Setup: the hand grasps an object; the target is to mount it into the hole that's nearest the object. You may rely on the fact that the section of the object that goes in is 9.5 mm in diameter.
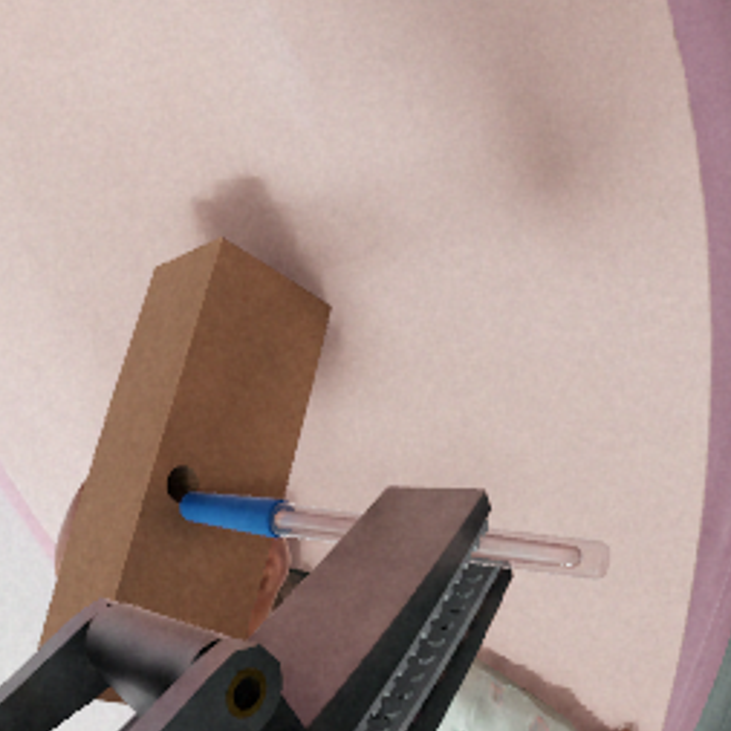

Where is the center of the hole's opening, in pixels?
[182, 484]
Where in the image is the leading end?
[190, 506]
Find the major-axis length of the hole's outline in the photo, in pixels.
38 px
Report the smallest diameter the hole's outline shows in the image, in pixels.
32 px
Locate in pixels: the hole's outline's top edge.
[185, 465]
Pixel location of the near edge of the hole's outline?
[166, 482]
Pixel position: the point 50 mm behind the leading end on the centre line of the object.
[306, 522]
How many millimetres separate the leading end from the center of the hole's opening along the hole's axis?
2.1 mm
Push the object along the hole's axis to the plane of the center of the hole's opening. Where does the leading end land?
[186, 505]
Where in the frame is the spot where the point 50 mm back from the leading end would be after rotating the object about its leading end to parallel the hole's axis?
[302, 521]
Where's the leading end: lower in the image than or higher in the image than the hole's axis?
lower
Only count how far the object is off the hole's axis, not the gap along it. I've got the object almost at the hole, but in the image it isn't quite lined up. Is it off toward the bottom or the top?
bottom
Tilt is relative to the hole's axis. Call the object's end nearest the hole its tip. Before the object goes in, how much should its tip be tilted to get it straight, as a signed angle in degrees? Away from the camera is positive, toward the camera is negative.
+2°
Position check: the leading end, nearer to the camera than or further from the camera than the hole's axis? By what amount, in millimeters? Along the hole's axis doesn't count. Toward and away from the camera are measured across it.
further, 2.3 mm
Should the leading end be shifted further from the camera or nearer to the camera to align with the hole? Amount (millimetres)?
nearer, 2.3 mm
